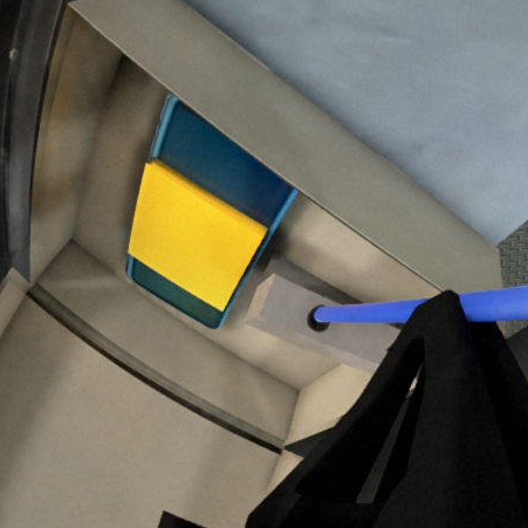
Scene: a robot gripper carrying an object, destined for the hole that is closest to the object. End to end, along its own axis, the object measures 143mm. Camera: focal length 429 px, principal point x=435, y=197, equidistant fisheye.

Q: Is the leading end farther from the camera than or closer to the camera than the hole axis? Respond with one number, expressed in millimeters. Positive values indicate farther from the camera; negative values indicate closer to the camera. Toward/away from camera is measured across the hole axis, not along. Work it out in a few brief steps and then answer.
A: Leading end at x=318, y=314, hole at x=319, y=317
Gap along the axis ≈ 10.3 mm
Pushed straight in, it lands at x=311, y=316
Its miss has a component of 7.1 px closer to the camera
Scale that way ≈ 1.87 px/mm
Offset = 7.1 / 1.87 = 3.8 mm
So: -3.8
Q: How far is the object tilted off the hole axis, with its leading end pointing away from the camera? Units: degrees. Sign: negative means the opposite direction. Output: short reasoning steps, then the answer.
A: Leading end at x=318, y=314
50 mm back along its center line: x=370, y=313
If it were straight, that would be at x=367, y=297
The difference has a component of 2.5 px closer to the camera
At about 2.38 px/mm, that's 2.5 / 2.38 = 1.1 mm
Its back end leans asin(1.1 / 50) = 1° that way, so its leading end points farther from the camera
So: 1
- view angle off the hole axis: 22 deg
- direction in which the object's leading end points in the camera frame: [-0.61, 0.24, 0.76]
